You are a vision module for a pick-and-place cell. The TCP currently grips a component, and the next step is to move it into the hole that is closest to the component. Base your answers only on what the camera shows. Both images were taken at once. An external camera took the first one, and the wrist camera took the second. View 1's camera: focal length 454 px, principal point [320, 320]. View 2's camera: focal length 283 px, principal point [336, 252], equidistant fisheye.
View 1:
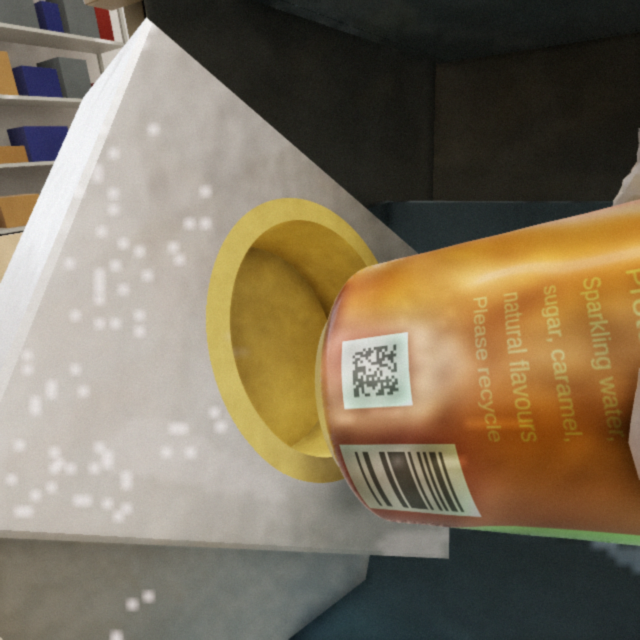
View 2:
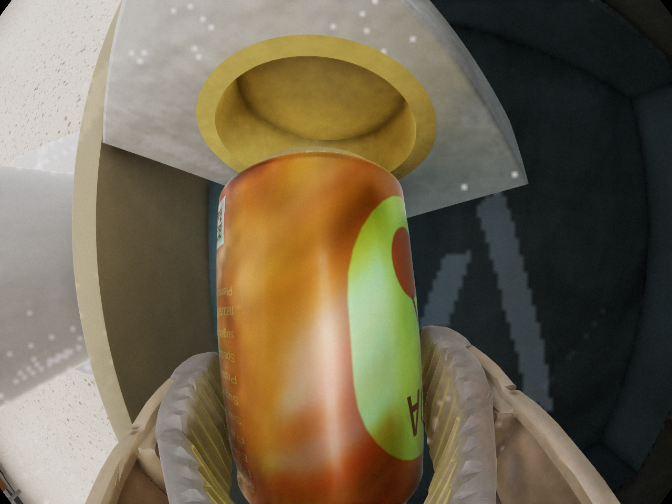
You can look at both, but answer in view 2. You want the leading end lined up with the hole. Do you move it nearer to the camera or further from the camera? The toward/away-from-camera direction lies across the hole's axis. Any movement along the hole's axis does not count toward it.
nearer

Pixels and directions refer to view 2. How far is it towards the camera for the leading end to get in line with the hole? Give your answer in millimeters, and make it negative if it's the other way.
17

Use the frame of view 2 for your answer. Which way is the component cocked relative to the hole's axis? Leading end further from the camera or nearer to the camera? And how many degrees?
3.1° nearer

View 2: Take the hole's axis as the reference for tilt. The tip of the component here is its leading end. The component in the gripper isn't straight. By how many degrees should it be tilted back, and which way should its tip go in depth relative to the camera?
3.1°, tip away from the camera

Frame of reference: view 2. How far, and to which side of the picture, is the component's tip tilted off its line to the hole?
8.0° to the left
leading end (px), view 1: [363, 389]
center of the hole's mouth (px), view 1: [326, 334]
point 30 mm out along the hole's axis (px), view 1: [419, 315]
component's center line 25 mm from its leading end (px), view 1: [452, 382]
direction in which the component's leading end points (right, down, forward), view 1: [-0.83, 0.15, 0.54]
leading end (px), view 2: [310, 181]
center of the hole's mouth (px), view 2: [313, 138]
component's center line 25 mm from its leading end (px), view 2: [313, 246]
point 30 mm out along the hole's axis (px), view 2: [303, 221]
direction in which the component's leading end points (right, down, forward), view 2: [-0.07, -0.97, 0.21]
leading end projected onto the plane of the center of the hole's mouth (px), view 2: [312, 166]
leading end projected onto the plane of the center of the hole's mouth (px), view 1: [344, 391]

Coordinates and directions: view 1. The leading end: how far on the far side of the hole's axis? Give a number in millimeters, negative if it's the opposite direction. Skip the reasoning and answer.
4

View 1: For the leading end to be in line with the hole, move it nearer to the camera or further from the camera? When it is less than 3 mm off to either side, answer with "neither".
nearer
